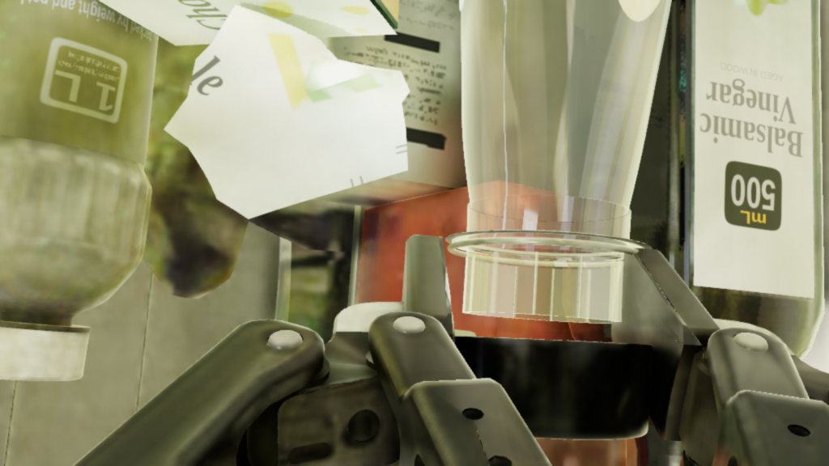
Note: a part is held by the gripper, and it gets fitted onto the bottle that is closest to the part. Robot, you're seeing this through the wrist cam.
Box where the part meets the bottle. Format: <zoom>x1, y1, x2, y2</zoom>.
<zoom>320, 56, 730, 466</zoom>
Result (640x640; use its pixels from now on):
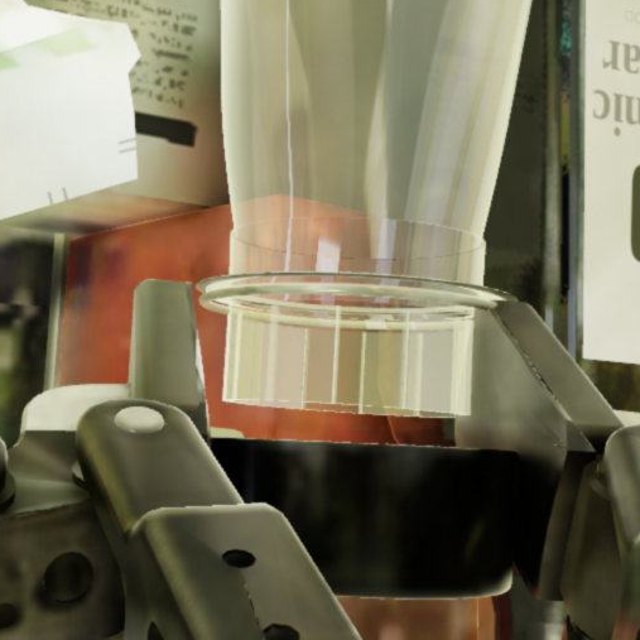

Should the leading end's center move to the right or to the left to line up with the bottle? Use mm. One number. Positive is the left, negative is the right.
0

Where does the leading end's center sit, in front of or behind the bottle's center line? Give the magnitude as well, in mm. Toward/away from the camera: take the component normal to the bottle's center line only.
Hard to tell from this view: probably between 35 mm in front and 14 mm in front. A closer look or another angle would help.

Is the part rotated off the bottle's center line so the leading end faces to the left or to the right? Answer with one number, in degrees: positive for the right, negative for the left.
-1

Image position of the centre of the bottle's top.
(347,408)

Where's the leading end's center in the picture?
(342,443)

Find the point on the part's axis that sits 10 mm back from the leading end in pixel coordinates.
(339,528)

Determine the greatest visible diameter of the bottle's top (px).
255

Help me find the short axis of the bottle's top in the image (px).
9

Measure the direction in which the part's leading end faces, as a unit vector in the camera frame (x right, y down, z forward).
[0.05, -0.99, 0.13]

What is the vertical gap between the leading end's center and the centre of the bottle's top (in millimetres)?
5

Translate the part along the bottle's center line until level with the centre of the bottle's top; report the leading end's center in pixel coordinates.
(344,402)

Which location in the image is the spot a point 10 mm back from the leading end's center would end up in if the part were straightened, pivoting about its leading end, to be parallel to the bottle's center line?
(338,528)
